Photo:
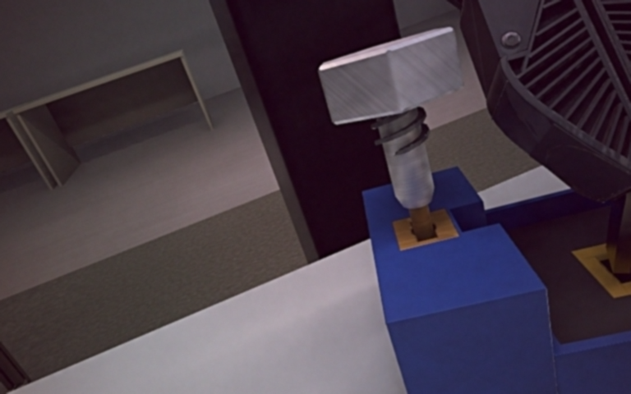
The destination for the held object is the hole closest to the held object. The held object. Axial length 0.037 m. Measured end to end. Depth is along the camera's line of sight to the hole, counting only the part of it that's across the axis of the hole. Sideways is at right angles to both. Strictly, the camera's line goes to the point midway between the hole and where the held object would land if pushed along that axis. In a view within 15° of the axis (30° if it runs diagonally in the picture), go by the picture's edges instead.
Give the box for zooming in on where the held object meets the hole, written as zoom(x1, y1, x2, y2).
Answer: zoom(431, 150, 631, 350)
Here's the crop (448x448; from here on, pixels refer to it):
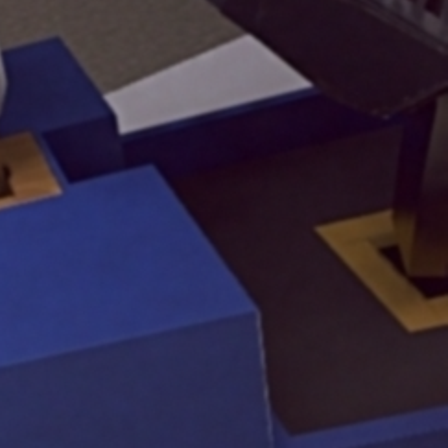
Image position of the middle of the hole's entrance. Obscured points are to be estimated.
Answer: [422, 260]
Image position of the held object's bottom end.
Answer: [417, 246]
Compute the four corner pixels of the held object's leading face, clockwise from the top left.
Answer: [391, 218], [427, 217], [445, 276], [407, 276]
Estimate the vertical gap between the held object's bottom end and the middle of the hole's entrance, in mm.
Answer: 4.9 mm
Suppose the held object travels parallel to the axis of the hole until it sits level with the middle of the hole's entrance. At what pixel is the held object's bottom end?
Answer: [418, 273]
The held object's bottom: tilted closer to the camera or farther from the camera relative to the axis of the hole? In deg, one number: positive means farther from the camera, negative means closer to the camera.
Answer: +8
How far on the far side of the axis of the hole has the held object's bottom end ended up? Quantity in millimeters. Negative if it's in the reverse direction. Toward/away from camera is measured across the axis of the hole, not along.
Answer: -3.1
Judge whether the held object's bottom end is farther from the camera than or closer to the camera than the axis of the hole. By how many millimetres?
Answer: closer, 3.1 mm
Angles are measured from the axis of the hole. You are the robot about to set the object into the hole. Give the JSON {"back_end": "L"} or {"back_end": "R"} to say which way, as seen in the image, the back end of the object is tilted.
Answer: {"back_end": "R"}
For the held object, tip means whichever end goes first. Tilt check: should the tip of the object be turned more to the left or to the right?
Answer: right
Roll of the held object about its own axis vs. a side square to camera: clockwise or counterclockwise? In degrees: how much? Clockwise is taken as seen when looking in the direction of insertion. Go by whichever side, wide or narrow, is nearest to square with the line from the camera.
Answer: counterclockwise, 14 degrees
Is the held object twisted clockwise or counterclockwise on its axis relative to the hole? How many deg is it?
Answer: clockwise, 19 degrees
